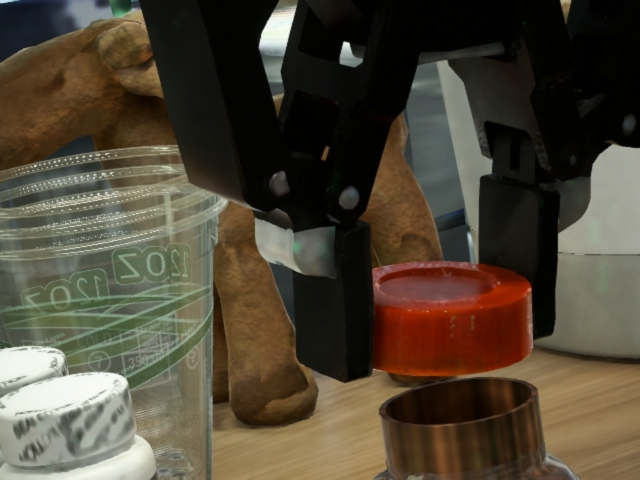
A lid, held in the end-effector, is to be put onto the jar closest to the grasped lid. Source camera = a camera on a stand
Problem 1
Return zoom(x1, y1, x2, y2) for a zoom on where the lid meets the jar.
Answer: zoom(290, 130, 640, 480)
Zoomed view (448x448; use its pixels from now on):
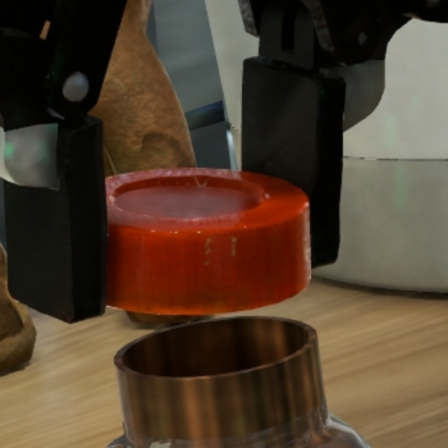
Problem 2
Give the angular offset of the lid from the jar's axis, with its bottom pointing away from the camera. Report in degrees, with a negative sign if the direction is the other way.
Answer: 2.2
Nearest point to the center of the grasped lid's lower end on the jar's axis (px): [206, 282]
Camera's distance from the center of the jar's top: 52.8 cm
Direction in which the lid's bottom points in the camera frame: [0.02, 0.97, 0.25]
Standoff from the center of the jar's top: 12.1 mm
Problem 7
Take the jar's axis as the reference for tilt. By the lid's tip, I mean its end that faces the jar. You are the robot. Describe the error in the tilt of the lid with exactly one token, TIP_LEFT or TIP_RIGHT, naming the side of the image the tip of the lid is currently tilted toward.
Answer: TIP_LEFT
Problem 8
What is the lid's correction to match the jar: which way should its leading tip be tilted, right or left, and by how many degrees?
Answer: Right, 6.9 degrees
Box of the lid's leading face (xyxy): [66, 244, 310, 315]
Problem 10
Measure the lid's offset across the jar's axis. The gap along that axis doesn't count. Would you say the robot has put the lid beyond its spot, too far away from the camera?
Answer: Yes
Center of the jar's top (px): [215, 346]
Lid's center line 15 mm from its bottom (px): [187, 198]
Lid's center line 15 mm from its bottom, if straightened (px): [177, 198]
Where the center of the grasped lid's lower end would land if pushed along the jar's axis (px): [197, 342]
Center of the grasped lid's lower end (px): [188, 278]
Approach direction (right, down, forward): [0.14, 0.97, 0.21]
